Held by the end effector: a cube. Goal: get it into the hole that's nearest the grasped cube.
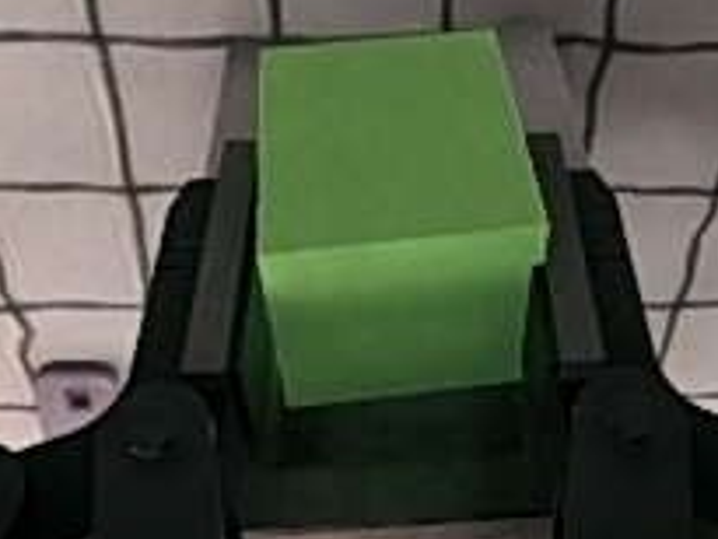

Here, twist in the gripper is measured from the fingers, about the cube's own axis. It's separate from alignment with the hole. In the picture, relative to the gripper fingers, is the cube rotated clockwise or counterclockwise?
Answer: It's rotated counterclockwise.
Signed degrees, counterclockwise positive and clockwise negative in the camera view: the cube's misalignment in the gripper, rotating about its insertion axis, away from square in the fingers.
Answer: 6°
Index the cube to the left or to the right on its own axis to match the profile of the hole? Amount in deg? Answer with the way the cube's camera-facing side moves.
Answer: left, 3°
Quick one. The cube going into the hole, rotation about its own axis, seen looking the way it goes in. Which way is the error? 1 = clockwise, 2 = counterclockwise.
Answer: 2
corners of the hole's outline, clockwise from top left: (279, 240), (499, 227), (537, 450), (261, 469)
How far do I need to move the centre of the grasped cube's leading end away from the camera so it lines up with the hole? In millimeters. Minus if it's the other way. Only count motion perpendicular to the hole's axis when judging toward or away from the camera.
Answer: -4
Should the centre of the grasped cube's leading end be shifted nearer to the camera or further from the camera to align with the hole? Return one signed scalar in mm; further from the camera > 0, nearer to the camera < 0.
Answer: -4
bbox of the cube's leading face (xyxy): [283, 181, 529, 410]
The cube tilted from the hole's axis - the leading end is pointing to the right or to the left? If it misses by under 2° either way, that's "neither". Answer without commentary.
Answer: neither
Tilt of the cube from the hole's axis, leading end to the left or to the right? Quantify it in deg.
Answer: left, 1°
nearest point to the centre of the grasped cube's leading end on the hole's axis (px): (392, 307)
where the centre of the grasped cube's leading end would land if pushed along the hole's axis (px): (397, 309)
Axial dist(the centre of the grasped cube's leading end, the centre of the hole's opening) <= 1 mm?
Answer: no
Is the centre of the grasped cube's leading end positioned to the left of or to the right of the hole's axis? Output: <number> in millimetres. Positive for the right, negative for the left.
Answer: +1
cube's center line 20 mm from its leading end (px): (393, 202)
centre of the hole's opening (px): (394, 334)
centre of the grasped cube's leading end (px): (396, 283)
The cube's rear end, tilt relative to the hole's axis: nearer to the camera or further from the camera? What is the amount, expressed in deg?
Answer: nearer, 4°
